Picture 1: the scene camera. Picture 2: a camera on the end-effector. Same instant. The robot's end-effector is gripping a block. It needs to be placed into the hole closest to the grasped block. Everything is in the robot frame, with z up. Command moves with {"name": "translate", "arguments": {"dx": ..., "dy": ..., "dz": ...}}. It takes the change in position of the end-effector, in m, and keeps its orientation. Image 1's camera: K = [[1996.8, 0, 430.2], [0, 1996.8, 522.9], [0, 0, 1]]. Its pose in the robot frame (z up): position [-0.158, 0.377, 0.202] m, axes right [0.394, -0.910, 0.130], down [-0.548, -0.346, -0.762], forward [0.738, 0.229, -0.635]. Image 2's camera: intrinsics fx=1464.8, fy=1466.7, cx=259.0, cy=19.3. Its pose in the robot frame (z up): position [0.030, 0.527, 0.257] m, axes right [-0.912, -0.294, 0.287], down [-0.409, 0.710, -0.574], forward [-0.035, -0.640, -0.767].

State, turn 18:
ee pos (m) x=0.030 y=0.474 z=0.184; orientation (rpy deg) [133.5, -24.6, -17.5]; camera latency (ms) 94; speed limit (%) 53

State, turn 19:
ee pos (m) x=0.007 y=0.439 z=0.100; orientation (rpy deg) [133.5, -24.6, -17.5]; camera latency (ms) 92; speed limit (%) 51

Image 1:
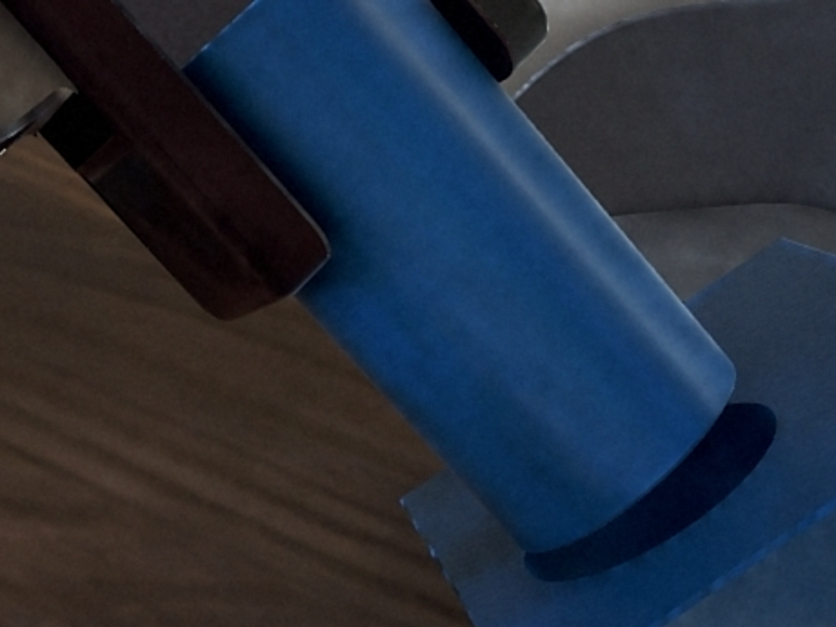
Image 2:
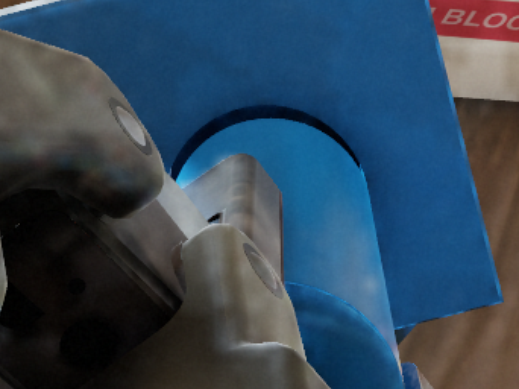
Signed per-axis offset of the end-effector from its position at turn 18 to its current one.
x=-0.023 y=-0.035 z=-0.084

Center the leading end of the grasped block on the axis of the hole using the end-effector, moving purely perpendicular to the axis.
{"name": "translate", "arguments": {"dx": 0.001, "dy": 0.000, "dz": 0.000}}
